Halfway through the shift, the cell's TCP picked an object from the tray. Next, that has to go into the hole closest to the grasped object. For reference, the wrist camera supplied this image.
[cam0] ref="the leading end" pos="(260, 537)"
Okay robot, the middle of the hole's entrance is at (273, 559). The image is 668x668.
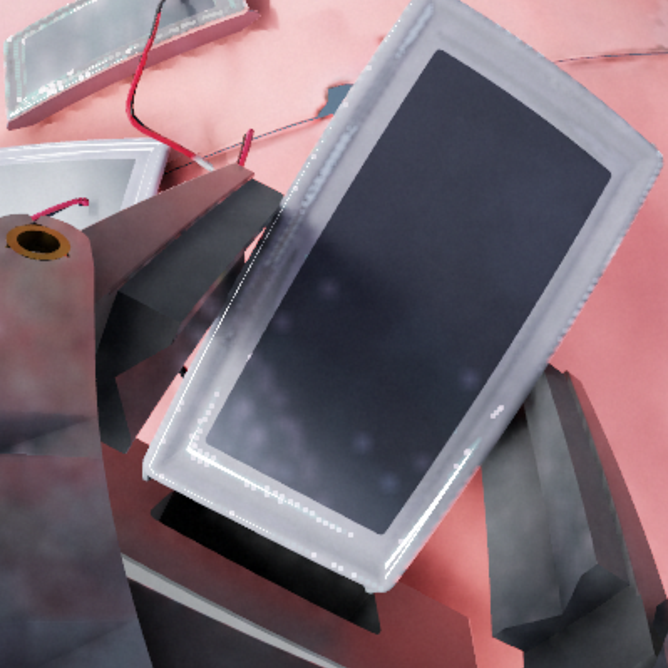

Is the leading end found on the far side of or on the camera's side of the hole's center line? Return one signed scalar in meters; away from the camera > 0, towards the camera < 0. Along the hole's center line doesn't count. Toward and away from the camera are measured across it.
-0.0058

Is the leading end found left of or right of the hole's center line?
left

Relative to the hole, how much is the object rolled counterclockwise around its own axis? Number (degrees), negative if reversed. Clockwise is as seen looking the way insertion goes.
3

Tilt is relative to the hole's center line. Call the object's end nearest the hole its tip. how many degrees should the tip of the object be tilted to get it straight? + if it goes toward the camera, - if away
-8°

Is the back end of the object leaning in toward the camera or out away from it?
away

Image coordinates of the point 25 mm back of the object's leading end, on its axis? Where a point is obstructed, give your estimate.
(319, 441)

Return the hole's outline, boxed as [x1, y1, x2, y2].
[150, 488, 379, 634]

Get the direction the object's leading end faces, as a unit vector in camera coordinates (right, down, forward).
[-0.50, 0.81, 0.33]

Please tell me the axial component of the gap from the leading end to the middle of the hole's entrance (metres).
0.0069

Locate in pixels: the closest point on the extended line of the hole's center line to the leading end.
(287, 538)

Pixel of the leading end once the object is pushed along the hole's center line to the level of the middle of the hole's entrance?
(246, 559)
